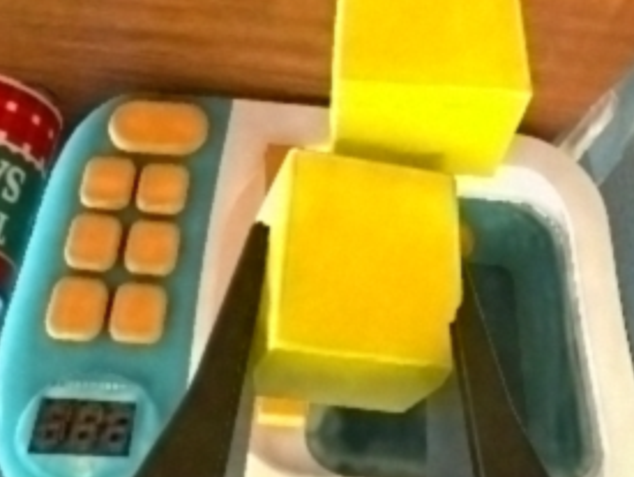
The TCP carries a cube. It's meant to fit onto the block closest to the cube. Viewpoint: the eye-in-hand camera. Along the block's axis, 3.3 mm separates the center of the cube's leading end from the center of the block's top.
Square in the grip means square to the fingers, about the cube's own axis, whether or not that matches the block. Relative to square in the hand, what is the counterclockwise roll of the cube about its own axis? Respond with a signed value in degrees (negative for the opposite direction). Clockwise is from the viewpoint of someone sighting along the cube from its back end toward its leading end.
-12
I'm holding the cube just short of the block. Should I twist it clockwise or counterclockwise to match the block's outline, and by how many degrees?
Counterclockwise, 12 degrees.
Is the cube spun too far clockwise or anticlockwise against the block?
clockwise
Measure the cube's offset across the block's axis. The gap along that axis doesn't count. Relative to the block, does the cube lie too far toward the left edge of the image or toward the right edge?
It lies too far toward the left edge.
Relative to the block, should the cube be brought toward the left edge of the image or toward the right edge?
It should be brought toward the right edge.
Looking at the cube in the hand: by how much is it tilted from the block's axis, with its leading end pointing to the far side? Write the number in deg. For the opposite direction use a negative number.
-1
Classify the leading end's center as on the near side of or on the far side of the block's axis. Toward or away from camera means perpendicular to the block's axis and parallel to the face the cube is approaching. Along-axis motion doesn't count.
Far side
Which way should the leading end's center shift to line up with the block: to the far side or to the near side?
Near side
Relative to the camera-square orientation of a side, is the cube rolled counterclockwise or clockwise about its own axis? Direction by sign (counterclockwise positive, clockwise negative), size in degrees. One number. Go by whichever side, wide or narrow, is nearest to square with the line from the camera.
-15
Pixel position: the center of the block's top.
(422, 134)
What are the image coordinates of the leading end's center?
(352, 194)
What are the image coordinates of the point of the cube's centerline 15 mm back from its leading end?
(348, 284)
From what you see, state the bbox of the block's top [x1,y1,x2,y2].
[325, 81, 535, 180]
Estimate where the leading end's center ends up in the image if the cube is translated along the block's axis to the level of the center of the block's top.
(352, 176)
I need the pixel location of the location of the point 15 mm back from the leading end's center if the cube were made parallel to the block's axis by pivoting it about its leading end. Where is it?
(348, 284)
